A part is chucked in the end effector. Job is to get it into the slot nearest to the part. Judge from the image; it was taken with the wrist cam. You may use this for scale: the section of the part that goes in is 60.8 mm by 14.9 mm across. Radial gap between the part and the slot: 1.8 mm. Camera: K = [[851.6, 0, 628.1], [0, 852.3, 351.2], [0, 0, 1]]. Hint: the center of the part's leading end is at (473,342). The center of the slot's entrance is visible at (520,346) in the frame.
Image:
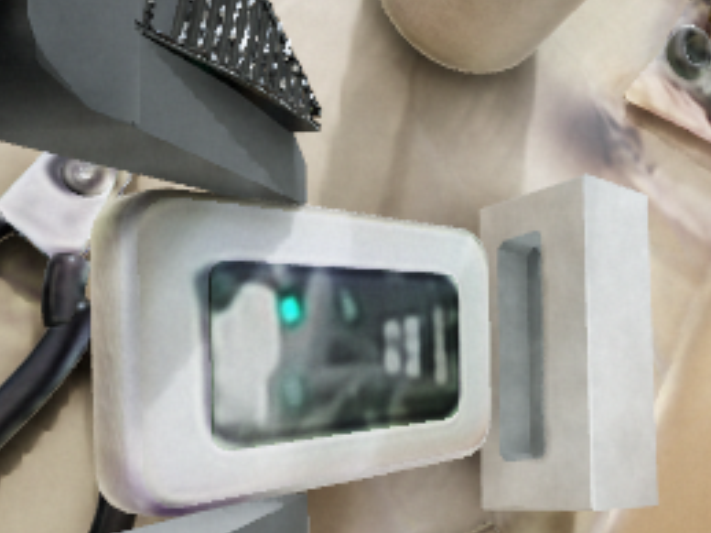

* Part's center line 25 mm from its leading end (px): (406,344)
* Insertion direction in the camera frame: [0.65, 0.08, 0.76]
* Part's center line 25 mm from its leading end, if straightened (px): (397,333)
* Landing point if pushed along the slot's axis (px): (502,345)
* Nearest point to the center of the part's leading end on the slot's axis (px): (491,342)

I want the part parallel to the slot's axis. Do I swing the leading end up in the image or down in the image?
Down

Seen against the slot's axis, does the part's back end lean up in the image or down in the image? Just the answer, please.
Down

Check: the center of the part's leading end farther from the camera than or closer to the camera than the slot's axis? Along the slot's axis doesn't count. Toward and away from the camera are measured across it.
Farther

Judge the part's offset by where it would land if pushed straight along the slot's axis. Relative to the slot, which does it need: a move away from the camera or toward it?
toward

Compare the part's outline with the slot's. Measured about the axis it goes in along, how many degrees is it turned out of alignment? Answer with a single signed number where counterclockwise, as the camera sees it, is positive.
-6 degrees

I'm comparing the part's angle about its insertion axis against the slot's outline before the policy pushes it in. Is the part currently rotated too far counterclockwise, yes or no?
No.

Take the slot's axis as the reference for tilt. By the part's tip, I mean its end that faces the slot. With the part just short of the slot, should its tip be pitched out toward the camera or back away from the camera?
Out toward the camera

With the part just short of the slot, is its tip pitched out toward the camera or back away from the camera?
Back away from the camera
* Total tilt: 10°
